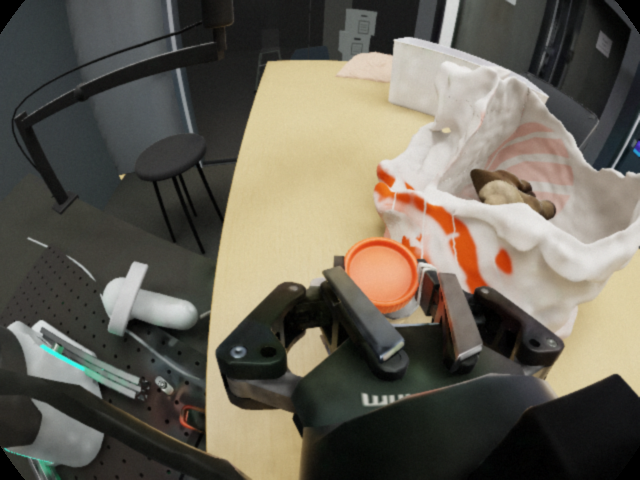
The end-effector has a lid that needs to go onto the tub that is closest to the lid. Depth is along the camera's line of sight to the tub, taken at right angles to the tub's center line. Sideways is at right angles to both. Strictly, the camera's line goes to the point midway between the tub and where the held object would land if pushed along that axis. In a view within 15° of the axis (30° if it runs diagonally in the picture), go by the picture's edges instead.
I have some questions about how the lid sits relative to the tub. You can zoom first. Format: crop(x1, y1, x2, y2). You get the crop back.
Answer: crop(290, 210, 460, 380)
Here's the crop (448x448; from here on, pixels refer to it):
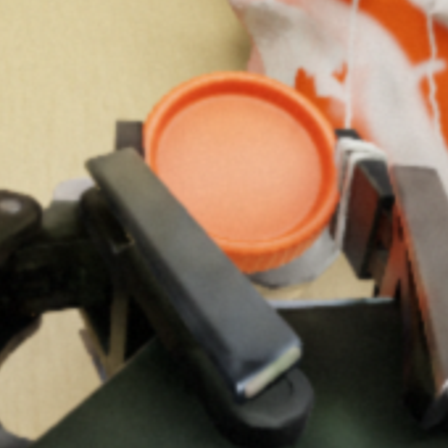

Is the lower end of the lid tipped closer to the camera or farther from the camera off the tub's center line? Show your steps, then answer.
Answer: If it were straight, the lid would be seen about 35° from end-on
It's seen about 30° from end-on
Its rear end leans 35 - 30 = 5° closer to the camera, so its lower end points farther from the camera
Final answer: Farther

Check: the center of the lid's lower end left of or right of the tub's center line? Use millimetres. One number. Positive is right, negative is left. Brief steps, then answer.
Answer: Lower end at (236, 175), tub at (268, 212)
Gap along the axis ≈ 17.4 mm
Pushed straight on, it lands at (221, 210)
Its miss has a component of 43.7 px left
Scale that way ≈ 3.66 px/mm
Offset = 43.7 / 3.66 = 11.9 mm
Final answer: -11.9

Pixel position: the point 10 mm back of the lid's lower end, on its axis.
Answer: (243, 155)

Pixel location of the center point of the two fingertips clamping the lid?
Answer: (232, 156)

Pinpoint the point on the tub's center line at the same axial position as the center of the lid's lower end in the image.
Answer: (286, 178)

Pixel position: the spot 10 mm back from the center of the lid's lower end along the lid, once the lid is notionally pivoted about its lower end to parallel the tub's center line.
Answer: (245, 152)
